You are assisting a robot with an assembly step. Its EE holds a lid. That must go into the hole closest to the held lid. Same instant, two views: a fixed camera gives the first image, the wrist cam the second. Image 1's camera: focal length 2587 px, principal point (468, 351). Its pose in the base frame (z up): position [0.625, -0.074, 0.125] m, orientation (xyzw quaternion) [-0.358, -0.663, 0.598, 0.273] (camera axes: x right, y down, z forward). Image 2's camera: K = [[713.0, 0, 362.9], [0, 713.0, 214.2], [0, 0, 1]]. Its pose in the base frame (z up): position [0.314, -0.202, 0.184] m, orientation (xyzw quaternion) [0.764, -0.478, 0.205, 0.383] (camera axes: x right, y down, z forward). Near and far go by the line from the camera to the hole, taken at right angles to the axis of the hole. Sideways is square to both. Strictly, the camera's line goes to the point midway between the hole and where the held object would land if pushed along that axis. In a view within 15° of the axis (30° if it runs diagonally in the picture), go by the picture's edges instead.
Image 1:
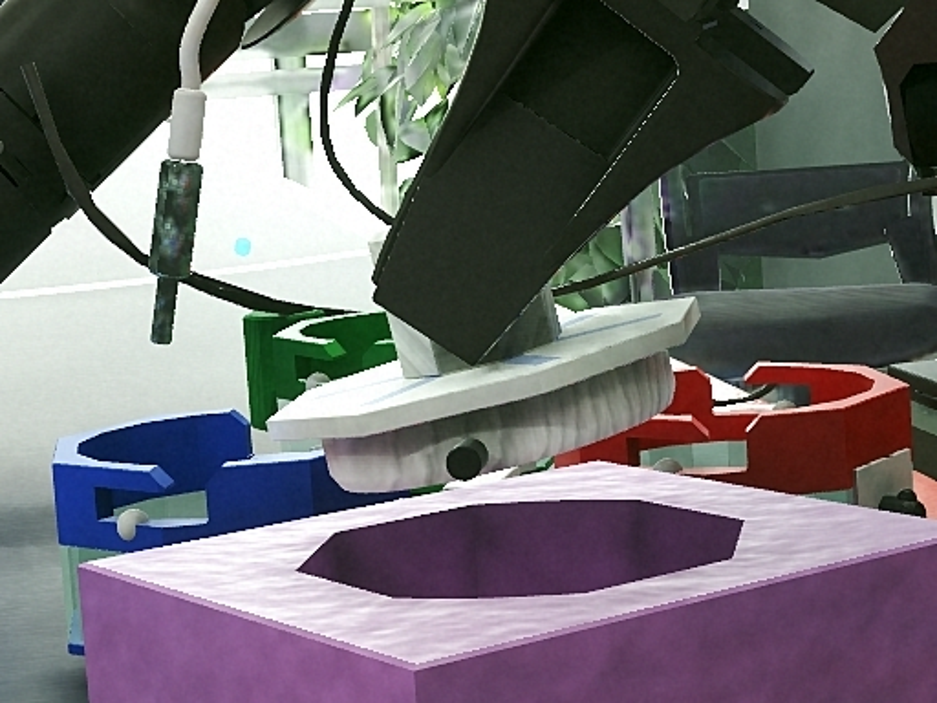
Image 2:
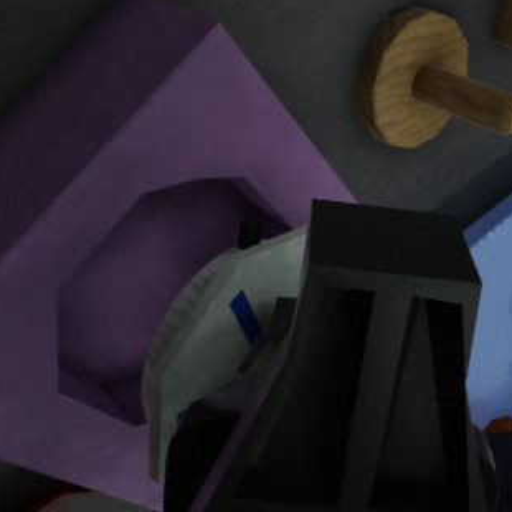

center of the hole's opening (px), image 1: (523, 545)
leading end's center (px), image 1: (506, 442)
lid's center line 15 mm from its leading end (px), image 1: (485, 362)
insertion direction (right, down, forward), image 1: [0.07, 0.99, 0.14]
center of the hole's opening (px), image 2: (188, 304)
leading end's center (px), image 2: (228, 341)
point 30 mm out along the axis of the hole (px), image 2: (246, 356)
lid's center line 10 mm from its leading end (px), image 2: (254, 356)
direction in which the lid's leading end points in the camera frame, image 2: [-0.80, -0.34, 0.49]
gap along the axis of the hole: 18.4 mm
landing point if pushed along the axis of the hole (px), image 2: (194, 310)
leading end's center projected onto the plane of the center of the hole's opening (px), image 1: (513, 541)
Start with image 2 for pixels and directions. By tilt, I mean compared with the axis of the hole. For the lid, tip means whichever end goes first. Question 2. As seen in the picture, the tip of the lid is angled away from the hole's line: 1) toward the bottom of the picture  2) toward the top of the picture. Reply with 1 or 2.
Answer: 1
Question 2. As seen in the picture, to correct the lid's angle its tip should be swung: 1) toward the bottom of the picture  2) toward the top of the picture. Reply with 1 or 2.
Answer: 2
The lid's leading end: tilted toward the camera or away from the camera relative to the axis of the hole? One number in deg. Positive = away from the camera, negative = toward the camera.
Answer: -6.9
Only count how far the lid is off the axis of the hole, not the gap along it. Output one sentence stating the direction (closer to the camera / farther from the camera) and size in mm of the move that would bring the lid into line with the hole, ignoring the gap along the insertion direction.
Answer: Move it 3.8 mm closer to the camera.
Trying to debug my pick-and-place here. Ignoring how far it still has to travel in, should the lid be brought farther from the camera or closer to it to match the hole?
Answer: Closer
